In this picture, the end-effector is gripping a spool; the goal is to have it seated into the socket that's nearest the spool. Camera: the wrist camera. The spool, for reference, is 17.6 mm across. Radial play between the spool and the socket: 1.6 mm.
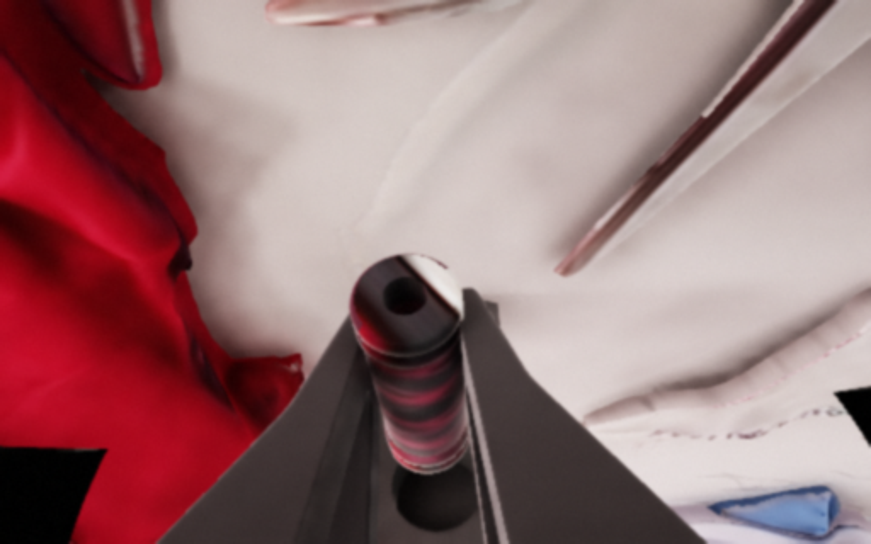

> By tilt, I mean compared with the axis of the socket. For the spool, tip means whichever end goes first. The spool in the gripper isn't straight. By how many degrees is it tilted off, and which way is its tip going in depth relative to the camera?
2°, tip away from the camera
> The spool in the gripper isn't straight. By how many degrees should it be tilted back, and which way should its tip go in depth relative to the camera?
2°, tip toward the camera
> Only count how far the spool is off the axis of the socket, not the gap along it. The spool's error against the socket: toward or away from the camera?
Away
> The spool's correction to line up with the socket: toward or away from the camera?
Toward
